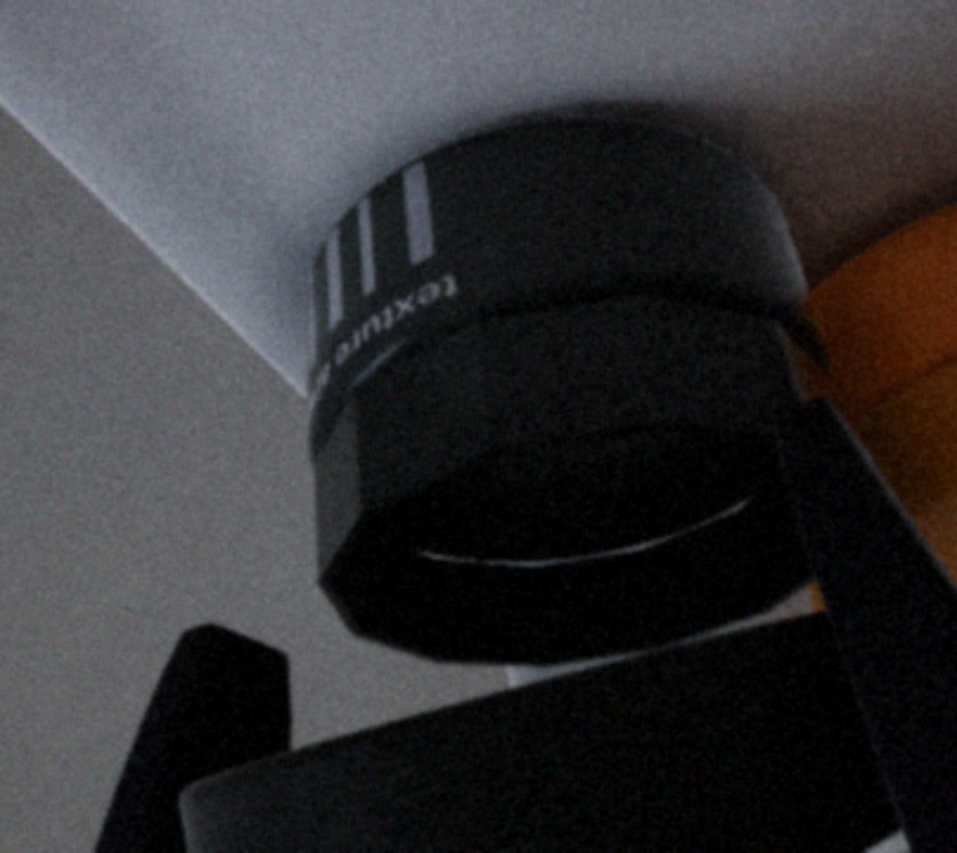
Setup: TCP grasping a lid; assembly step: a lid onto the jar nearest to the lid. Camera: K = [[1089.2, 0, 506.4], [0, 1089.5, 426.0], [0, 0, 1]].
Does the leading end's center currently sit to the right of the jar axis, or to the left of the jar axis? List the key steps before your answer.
Leading end at (524, 697), jar at (594, 570)
Gap along the axis ≈ 16.5 mm
Pushed straight on, it lands at (506, 560)
Its miss has a component of 85.3 px left
Scale that way ≈ 8.41 px/mm
Offset = 85.3 / 8.41 = 10.1 mm
Final answer: Left
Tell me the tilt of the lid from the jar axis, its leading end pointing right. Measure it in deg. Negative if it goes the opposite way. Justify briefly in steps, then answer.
Leading end at (524, 697)
10 mm back along its center line: (548, 791)
If it were straight, that would be at (536, 791)
The difference has a component of 11.1 px right
At about 9.53 px/mm, that's 11.1 / 9.53 = 1.2 mm
Its tail end leans asin(1.2 / 10) = 7° that way, so its leading end points left
Final answer: -7
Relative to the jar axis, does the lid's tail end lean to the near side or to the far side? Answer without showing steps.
Far side
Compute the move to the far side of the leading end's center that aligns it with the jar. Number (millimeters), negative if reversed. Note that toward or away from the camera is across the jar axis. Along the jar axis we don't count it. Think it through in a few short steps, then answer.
Leading end at (524, 697), jar at (594, 570)
Gap along the axis ≈ 16.5 mm
Pushed straight on, it lands at (506, 560)
Its miss has a component of 23.1 px to the near side
Scale that way ≈ 3.49 px/mm
Offset = 23.1 / 3.49 = 6.6 mm
Final answer: 6.6
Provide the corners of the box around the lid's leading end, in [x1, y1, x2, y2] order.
[177, 603, 858, 788]
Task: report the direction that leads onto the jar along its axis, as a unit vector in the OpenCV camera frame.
[-0.12, -0.84, 0.53]
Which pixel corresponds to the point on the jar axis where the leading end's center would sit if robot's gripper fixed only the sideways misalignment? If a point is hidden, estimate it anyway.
(617, 703)
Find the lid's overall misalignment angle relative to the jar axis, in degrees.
18
